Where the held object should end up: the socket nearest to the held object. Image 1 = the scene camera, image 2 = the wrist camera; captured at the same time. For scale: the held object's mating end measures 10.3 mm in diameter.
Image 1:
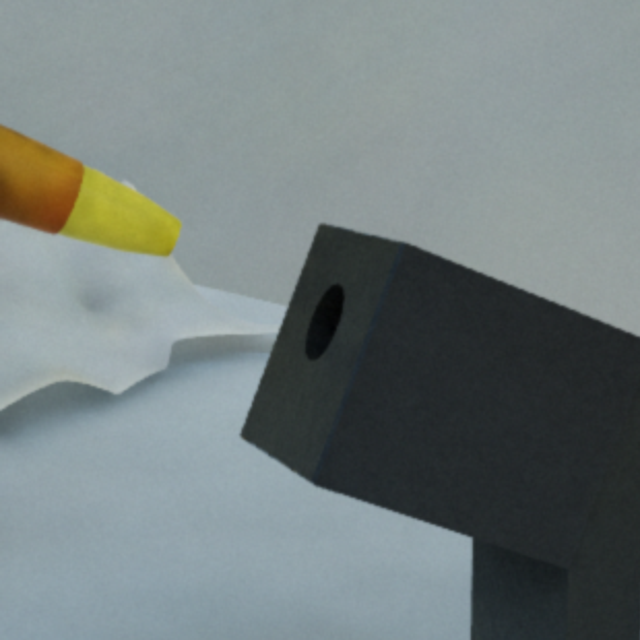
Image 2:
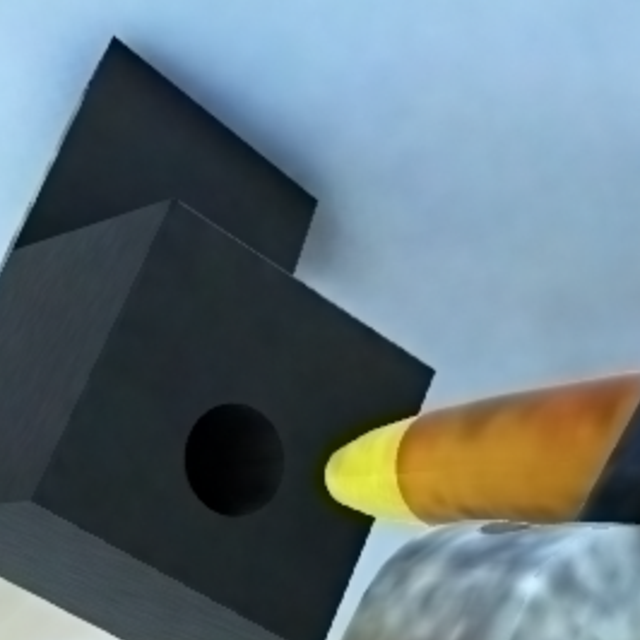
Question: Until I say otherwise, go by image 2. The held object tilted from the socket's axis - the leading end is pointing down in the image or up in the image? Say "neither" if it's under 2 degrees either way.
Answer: neither
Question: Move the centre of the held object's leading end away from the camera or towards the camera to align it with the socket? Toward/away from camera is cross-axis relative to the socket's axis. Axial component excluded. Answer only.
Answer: Away
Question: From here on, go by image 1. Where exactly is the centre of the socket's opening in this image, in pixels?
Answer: (324, 322)
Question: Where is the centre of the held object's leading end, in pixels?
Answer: (176, 240)
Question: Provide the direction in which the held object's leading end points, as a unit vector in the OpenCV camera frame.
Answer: [0.84, 0.32, 0.43]
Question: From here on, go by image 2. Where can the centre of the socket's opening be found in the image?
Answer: (235, 459)
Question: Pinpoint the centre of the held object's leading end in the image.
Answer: (347, 476)
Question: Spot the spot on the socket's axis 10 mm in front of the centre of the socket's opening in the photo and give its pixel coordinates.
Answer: (287, 454)
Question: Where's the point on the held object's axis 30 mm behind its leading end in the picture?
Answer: (558, 458)
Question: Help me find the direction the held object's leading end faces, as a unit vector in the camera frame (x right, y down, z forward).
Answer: [-0.59, 0.06, 0.80]
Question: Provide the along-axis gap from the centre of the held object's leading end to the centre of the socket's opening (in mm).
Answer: 23 mm
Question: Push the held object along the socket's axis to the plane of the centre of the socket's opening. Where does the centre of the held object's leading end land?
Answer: (219, 487)
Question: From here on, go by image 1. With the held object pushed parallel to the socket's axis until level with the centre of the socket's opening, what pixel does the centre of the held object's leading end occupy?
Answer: (333, 300)
